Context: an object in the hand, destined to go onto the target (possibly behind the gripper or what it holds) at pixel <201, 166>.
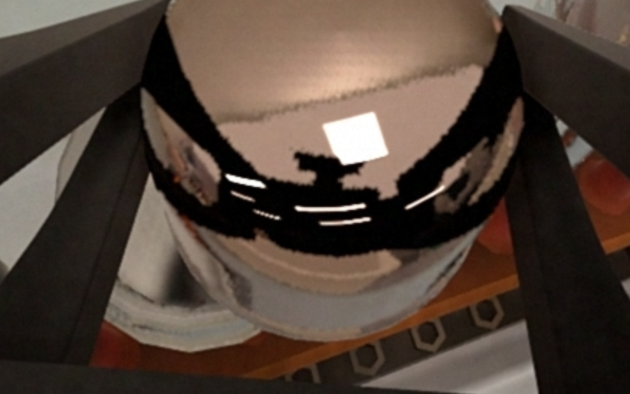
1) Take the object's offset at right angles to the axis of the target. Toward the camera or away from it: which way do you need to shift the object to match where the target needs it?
Away

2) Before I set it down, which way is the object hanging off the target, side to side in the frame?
Right
